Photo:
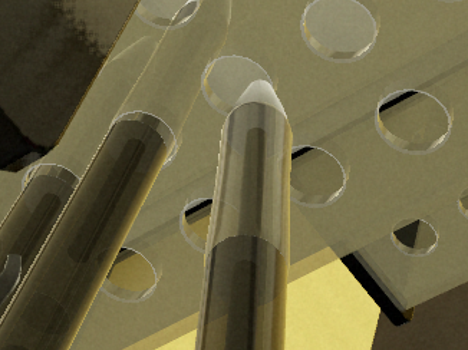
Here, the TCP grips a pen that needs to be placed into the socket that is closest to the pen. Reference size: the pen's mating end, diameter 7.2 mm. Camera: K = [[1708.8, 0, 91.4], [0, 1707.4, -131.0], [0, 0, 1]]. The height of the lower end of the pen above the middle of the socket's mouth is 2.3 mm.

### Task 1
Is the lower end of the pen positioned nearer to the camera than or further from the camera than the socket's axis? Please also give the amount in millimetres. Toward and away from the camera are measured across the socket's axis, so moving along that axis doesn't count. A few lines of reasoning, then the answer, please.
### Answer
Leading end at (260, 87), socket at (237, 87)
Gap along the axis ≈ 2.3 mm
Pushed straight in, it lands at (263, 80)
Its miss has a component of 17.0 px nearer to the camera
Scale that way ≈ 5.3 px/mm
Offset = 17.0 / 5.3 = 3.2 mm
Answer: 3.2 mm nearer
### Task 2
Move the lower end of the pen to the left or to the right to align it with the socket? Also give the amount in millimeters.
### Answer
3.4 mm left
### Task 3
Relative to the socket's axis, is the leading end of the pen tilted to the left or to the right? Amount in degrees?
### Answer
8° left
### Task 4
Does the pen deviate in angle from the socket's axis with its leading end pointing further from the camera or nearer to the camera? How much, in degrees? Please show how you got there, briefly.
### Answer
Leading end at (260, 87)
50 mm back along its center line: (247, 251)
If it were straight, that would be at (180, 275)
The difference has a component of 45.7 px nearer to the camera
At about 6.07 px/mm, that's 45.7 / 6.07 = 7.5 mm
Its back end leans asin(7.5 / 50) = 9° that way, so its leading end points further from the camera
Answer: 9° further
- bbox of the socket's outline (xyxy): [204, 57, 270, 117]
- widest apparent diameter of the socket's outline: 68 px
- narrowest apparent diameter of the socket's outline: 57 px
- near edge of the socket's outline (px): (248, 60)
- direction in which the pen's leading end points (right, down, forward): [0.13, -0.31, 0.94]
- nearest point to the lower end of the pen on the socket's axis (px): (233, 94)
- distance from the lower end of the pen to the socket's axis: 4.7 mm
